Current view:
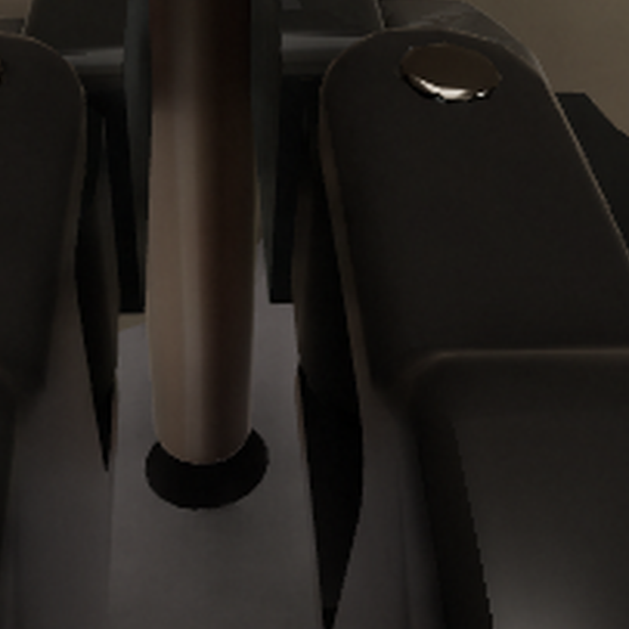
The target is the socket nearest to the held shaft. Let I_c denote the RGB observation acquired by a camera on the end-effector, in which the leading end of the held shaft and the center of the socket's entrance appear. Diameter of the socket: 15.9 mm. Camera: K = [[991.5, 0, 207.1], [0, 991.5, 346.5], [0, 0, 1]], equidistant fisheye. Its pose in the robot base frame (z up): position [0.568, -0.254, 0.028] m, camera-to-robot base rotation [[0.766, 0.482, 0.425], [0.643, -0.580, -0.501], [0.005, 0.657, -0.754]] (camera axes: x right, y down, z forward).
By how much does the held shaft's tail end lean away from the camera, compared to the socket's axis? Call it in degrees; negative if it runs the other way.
-4
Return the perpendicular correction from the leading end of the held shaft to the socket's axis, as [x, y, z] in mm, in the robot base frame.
[-0.1, -0.1, 1.6]
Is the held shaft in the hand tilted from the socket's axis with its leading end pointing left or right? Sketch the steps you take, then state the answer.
Leading end at [202, 430]
50 mm back along its center line: [195, 73]
If it were straight, that would be at [131, 67]
The difference has a component of 60.8 px right
At about 10.55 px/mm, that's 60.8 / 10.55 = 5.8 mm
Its tail end leans asin(5.8 / 50) = 7° that way, so its leading end points left
So: left
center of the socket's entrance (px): [206, 461]
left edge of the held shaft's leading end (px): [154, 435]
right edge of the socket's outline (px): [268, 449]
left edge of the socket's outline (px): [144, 473]
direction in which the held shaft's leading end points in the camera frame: [0.01, 0.72, 0.69]
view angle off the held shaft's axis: 42°
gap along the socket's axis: 4.2 mm
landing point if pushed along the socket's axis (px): [207, 452]
